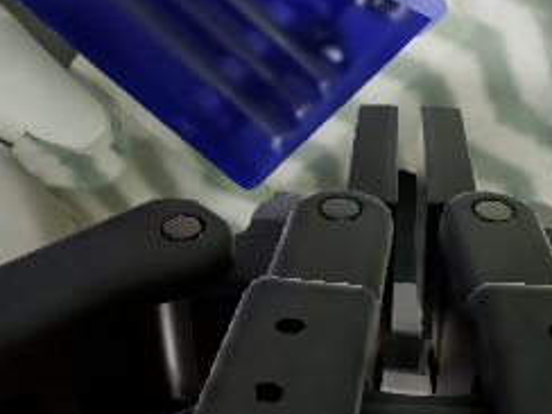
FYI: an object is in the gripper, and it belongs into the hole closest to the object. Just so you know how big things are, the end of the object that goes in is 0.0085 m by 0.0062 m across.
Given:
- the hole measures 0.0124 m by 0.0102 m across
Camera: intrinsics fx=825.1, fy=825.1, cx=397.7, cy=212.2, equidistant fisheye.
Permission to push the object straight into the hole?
No. Twist the object 26° anticlockwise, as seen from its rear end. Then guide it straight in.
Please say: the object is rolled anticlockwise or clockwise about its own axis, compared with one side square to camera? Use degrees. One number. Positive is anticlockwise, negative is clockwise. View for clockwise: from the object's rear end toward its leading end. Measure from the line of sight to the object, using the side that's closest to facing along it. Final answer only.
-24
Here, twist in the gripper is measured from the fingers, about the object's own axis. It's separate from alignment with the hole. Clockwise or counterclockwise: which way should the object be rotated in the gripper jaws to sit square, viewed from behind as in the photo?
Counterclockwise
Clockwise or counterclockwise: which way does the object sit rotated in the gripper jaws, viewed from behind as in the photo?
Clockwise
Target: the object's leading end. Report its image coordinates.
[405, 277]
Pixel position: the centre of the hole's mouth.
[393, 350]
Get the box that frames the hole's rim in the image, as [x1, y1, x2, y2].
[360, 330, 424, 371]
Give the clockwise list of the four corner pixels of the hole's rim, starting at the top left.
[364, 330], [424, 336], [424, 371], [360, 365]
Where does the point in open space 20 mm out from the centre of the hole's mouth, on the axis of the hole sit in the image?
[403, 273]
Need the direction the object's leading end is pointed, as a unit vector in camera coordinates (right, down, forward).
[-0.09, 0.82, 0.56]
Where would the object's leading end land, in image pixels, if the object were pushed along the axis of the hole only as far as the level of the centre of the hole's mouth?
[395, 350]
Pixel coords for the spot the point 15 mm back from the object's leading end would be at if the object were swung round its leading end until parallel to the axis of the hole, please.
[413, 211]
